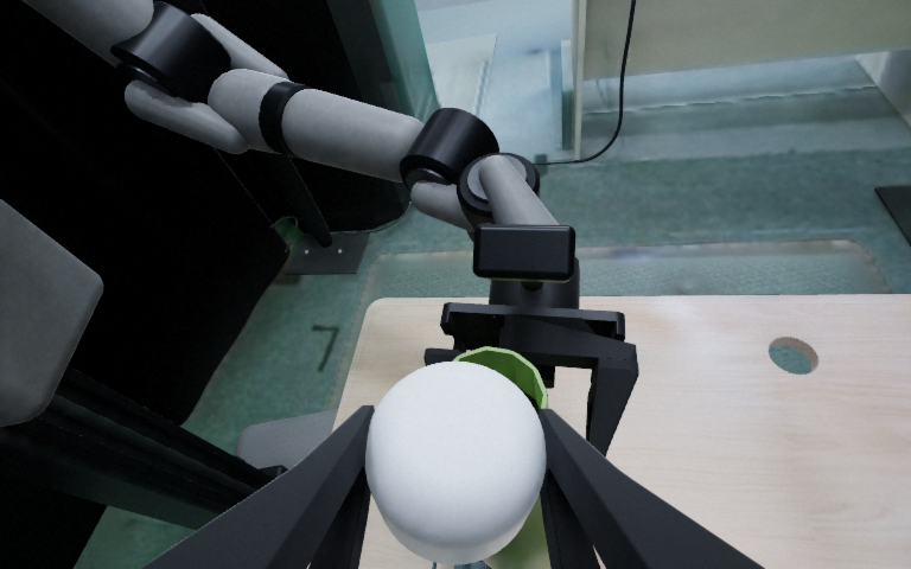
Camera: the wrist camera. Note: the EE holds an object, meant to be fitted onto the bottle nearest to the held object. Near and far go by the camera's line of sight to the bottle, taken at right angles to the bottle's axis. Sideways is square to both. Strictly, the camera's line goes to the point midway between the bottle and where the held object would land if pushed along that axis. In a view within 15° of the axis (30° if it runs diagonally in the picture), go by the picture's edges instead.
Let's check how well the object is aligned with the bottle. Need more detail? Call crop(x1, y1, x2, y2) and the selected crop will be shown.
crop(250, 239, 580, 569)
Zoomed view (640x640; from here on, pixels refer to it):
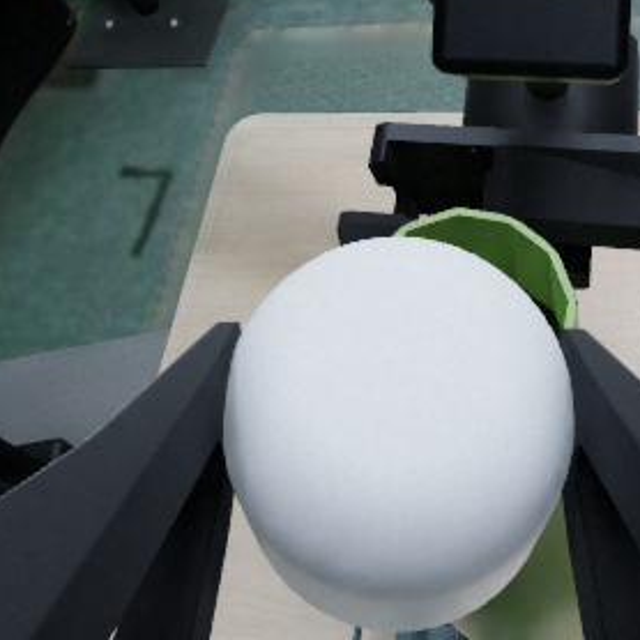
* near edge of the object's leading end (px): [459, 619]
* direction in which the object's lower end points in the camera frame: [-0.02, 0.64, 0.77]
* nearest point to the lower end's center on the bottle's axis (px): [453, 285]
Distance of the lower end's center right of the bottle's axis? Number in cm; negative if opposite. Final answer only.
-1.75
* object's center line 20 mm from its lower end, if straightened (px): [366, 406]
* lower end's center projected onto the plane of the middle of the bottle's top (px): [407, 468]
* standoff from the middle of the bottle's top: 0.86 cm
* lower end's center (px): [396, 452]
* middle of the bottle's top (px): [460, 307]
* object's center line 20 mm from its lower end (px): [400, 399]
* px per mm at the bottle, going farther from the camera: 5.8
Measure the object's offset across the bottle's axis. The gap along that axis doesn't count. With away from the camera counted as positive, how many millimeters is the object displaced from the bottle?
-19.3 mm
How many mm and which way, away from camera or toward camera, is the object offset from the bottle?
19.3 mm toward the camera.
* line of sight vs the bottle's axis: 24.3°
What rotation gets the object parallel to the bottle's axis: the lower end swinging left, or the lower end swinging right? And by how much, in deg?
11.7° right
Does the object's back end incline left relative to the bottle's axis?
no
